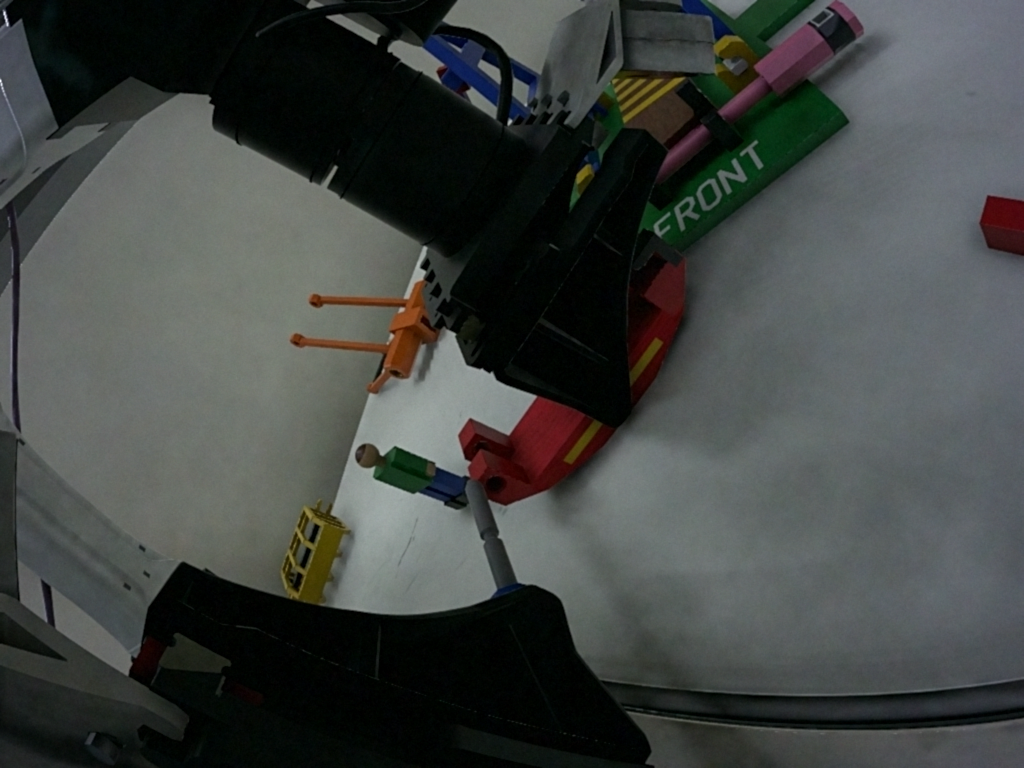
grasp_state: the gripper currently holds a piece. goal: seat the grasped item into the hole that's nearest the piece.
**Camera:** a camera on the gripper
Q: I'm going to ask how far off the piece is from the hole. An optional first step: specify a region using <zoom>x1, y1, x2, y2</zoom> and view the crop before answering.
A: <zoom>400, 380, 540, 520</zoom>
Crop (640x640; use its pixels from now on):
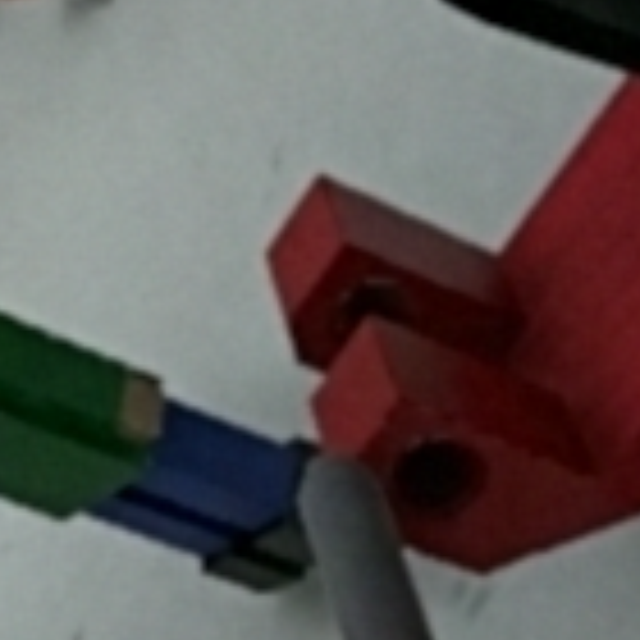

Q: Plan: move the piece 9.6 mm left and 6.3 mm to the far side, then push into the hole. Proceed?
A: Not yet. That move goes the wrong way. Move the piece 9.6 mm right and 6.3 mm to the far side. Then slide it straight in.
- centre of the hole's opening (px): (376,319)
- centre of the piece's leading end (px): (331,469)
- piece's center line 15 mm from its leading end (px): (363,566)
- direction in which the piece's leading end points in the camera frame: [-0.26, -0.45, 0.86]
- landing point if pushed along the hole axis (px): (277,304)
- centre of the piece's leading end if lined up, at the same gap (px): (439,483)
